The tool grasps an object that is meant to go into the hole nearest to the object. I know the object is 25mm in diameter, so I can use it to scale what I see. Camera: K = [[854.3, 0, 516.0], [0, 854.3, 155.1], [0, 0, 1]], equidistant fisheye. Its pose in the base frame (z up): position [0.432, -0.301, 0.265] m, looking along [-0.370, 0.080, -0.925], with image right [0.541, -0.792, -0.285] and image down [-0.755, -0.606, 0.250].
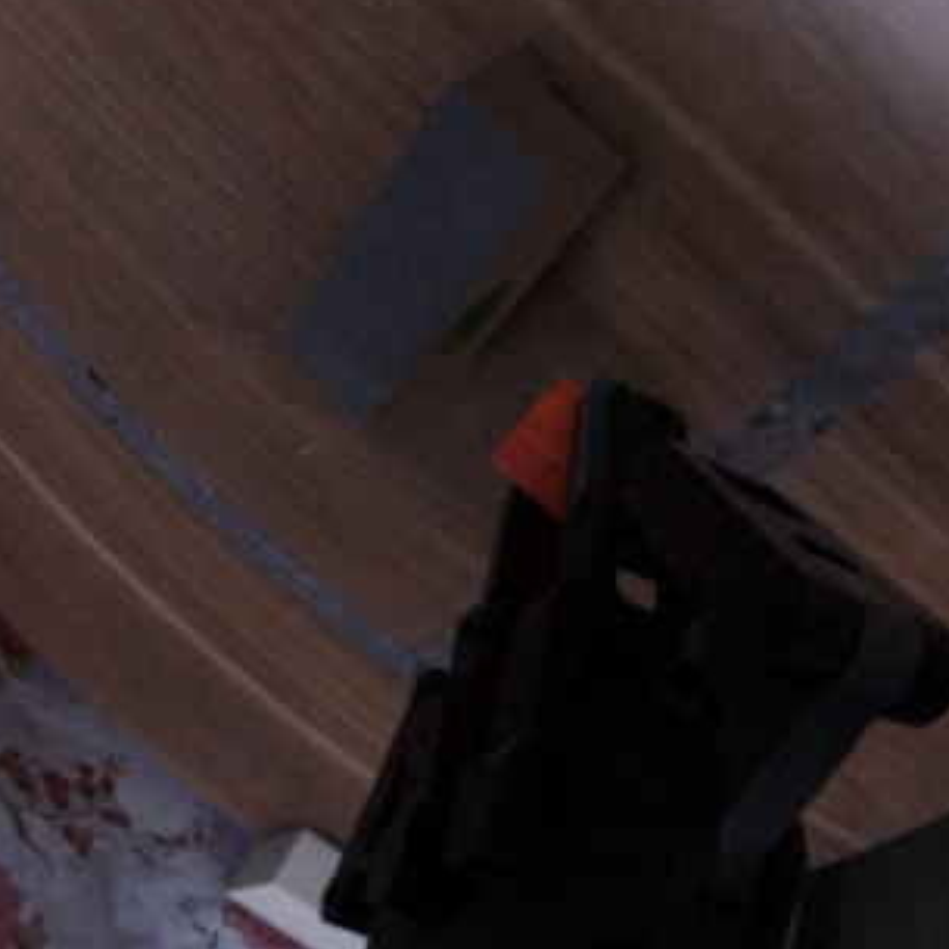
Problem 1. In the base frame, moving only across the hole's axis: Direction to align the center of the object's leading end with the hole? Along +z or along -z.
-z

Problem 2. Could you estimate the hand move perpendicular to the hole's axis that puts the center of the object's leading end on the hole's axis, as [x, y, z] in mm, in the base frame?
[0.8, -3.3, -13.3]

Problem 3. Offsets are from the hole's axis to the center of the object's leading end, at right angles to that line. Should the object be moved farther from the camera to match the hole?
Yes

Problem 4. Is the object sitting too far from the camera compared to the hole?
No

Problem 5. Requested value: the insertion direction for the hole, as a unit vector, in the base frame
[0.00, 0.97, -0.24]

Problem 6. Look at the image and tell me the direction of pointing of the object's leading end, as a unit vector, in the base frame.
[-0.06, 0.97, -0.22]

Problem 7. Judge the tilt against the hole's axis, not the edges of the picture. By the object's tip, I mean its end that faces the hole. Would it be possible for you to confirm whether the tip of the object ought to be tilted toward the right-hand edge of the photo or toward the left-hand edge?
It ought to be tilted toward the right-hand edge.
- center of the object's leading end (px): (529, 419)
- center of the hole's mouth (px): (479, 317)
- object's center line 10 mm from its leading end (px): (564, 448)
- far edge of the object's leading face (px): (534, 421)
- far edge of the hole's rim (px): (486, 325)
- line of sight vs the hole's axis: 78.1°
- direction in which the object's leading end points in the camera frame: [-0.74, -0.60, 0.31]
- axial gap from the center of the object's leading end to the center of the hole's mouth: 26.5 mm
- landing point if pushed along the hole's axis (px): (446, 334)
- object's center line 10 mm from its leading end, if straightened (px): (562, 451)
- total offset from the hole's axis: 13.7 mm
